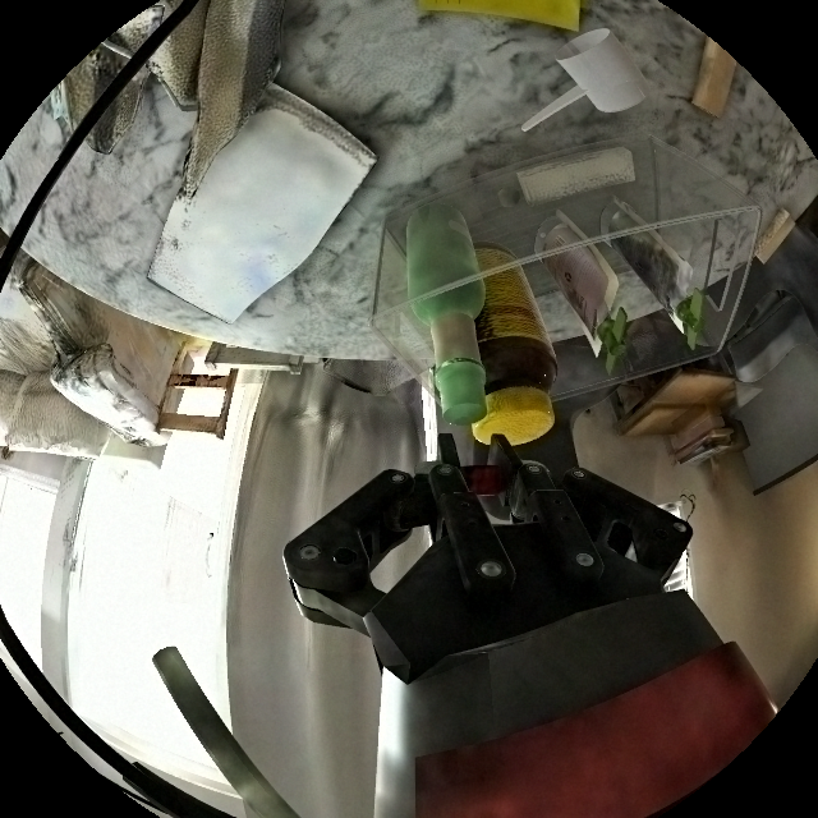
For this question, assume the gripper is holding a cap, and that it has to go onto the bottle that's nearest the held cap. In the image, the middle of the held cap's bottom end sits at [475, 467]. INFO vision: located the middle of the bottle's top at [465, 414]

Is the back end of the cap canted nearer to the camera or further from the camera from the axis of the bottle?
Further
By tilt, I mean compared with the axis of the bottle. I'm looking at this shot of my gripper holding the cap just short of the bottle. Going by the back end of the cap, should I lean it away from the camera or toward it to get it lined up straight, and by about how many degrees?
Toward the camera, 14°
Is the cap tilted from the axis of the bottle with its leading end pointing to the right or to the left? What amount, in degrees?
Right, 4 degrees
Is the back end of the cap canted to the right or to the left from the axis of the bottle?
Left
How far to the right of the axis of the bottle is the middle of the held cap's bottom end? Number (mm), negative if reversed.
1.9
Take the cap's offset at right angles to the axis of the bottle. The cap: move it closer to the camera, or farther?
Closer
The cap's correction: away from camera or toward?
Toward the camera.
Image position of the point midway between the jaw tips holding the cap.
[468, 449]
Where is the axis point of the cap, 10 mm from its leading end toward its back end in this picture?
[475, 488]
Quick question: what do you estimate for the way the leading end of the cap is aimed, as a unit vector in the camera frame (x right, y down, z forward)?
[0.00, -0.96, 0.27]
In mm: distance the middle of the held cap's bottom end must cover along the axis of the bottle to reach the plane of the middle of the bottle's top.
23.5 mm
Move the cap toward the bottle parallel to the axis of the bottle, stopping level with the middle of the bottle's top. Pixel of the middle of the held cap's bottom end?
[470, 424]
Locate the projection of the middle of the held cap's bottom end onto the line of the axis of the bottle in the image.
[470, 460]
